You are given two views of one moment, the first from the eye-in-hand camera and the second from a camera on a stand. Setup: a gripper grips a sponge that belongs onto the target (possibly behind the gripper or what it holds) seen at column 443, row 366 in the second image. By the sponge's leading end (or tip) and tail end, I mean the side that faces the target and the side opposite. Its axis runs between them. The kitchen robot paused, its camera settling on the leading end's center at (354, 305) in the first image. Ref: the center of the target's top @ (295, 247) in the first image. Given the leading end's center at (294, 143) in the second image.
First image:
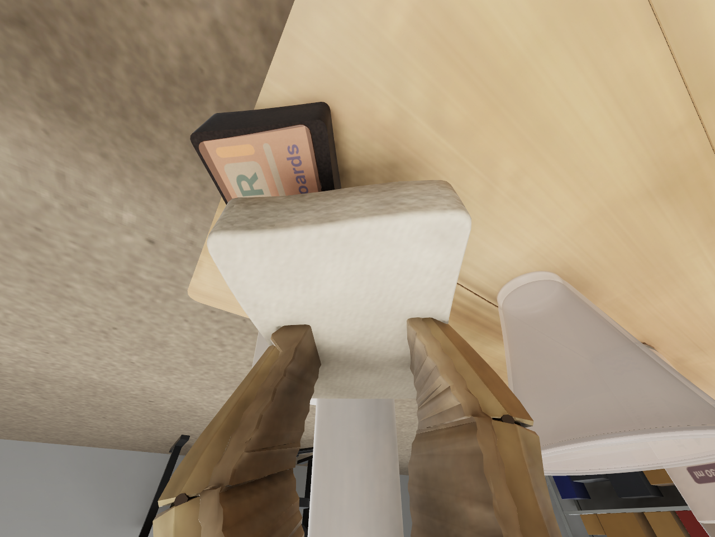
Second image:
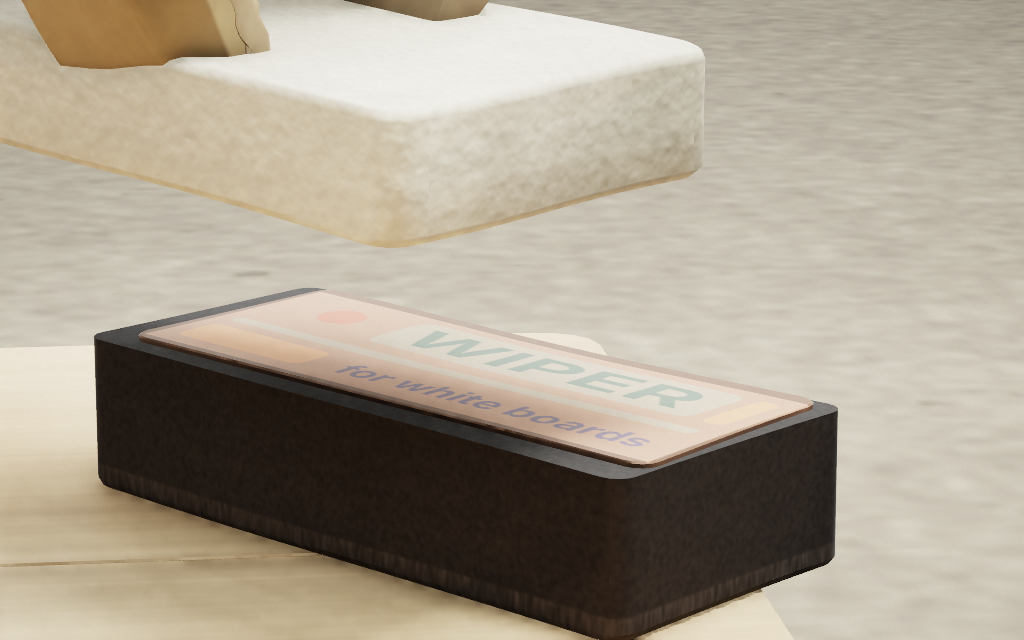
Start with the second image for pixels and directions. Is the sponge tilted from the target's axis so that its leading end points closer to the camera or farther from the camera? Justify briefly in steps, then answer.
If it were straight, the sponge would be seen about 79° from end-on
It's seen about 76° from end-on
Its tail end leans 79 - 76 = 3° closer to the camera, so its leading end points farther from the camera
=> Farther
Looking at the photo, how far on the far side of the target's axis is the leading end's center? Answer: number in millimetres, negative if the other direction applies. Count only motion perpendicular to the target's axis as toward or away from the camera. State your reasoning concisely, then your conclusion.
The second image: leading end at (294, 143), target at (443, 366)
The first image: leading end at (354, 305), target at (295, 247)
Let g be the gap along the axis, d the offset away from the second image's camera, and s the offset to the right in the second image
s ≈ -24.7 mm
In the second image it looks 36.2 mm out along the axis: 0.97 g + 0.25 d + 0.01 s = 36.2
In the first image it looks 19.7 mm out along the axis: 0.68 g + 0.69 d - 0.26 s = 19.7
Solving: g = 43.7 mm, d = -23.8 mm
=> -23.8
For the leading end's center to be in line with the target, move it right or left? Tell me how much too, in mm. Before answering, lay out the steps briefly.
Leading end at (294, 143), target at (443, 366)
Gap along the axis ≈ 44.0 mm
Pushed straight on, it lands at (297, 404)
Its miss has a component of 146.0 px left
Scale that way ≈ 5.9 px/mm
Offset = 146.0 / 5.9 = 24.7 mm
=> 24.7 mm right
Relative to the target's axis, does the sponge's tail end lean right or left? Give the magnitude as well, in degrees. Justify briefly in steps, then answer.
Leading end at (294, 143)
20 mm back along its center line: (295, 22)
If it were straight, that would be at (292, 21)
The difference has a component of 3.1 px right
At about 6.24 px/mm, that's 3.1 / 6.24 = 0.5 mm
Its tail end leans asin(0.5 / 20) = 1° that way, so its leading end points left
=> 1° right
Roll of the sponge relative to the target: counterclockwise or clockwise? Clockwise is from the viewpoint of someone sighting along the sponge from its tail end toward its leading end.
Counterclockwise
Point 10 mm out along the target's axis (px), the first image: (292, 259)
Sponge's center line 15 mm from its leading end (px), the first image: (355, 333)
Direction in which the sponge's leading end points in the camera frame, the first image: [-0.03, -0.68, 0.74]
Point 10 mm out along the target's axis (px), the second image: (443, 310)
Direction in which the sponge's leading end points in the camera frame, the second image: [-0.03, 0.96, 0.29]
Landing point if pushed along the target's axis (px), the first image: (354, 243)
